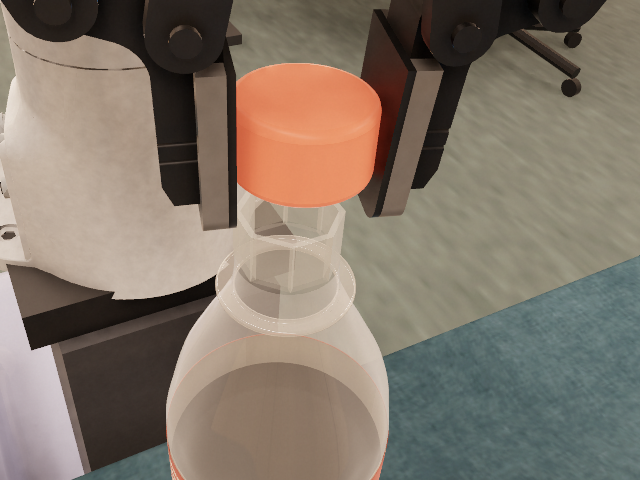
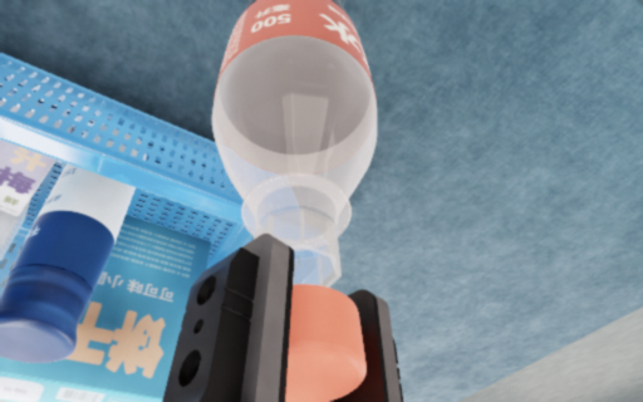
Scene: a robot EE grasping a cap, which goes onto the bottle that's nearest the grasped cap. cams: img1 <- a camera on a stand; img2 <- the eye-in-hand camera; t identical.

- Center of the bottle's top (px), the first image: (290, 210)
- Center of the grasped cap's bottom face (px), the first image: (300, 168)
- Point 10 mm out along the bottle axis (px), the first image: (292, 173)
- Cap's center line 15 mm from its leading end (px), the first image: (304, 102)
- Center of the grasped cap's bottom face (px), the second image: (299, 315)
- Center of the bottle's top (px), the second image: (296, 273)
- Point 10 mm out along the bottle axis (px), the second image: (297, 306)
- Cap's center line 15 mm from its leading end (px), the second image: (301, 374)
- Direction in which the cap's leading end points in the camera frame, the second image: [-0.07, -0.69, 0.72]
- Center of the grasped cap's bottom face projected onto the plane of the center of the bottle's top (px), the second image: (298, 277)
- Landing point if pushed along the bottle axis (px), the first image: (297, 212)
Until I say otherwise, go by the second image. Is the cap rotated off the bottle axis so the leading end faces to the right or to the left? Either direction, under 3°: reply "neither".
neither
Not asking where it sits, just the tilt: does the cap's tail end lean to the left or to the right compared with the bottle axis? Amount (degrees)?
Right, 1°
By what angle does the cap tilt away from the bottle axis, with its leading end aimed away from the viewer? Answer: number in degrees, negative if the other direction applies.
1
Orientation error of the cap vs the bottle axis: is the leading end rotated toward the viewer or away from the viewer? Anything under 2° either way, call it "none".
none
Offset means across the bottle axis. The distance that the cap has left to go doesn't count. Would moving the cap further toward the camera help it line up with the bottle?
Yes
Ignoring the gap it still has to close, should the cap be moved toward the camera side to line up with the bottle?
Yes
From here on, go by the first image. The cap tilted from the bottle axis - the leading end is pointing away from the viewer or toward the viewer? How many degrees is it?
Toward, 2°
